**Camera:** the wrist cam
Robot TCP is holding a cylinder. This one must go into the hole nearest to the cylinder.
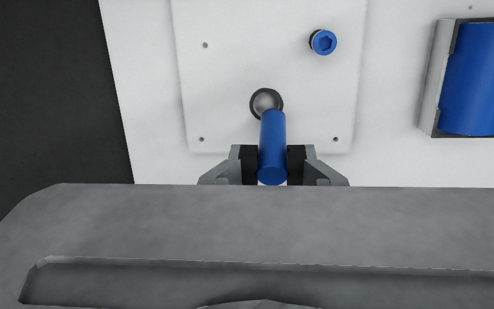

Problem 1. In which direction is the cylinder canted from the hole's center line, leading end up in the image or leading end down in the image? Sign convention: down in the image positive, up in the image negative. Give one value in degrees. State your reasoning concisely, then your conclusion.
Leading end at (273, 118)
30 mm back along its center line: (272, 149)
If it were straight, that would be at (273, 133)
The difference has a component of 17.6 px down in the image
At about 1.69 px/mm, that's 17.6 / 1.69 = 10.4 mm
Its rear end leans asin(10.4 / 30) = 20° that way, so its leading end points up in the image
So: -20
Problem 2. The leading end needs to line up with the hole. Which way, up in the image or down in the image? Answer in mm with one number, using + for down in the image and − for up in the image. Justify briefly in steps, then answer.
Leading end at (273, 118), hole at (266, 105)
Gap along the axis ≈ 5.0 mm
Pushed straight in, it lands at (273, 116)
Its miss has a component of 10.8 px down in the image
Scale that way ≈ 1.51 px/mm
Offset = 10.8 / 1.51 = 7.2 mm
So: -7.2
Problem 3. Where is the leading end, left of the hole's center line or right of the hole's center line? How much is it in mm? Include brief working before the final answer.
Leading end at (273, 118), hole at (266, 105)
Gap along the axis ≈ 5.0 mm
Pushed straight in, it lands at (273, 116)
Its miss has a component of 7.2 px right
Scale that way ≈ 1.55 px/mm
Offset = 7.2 / 1.55 = 4.6 mm
So: 4.6 mm right
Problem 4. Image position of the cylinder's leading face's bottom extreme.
(272, 128)
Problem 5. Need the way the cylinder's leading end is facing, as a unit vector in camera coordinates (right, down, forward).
[0.08, -0.68, 0.73]
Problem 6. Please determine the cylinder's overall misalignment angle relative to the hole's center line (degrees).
20
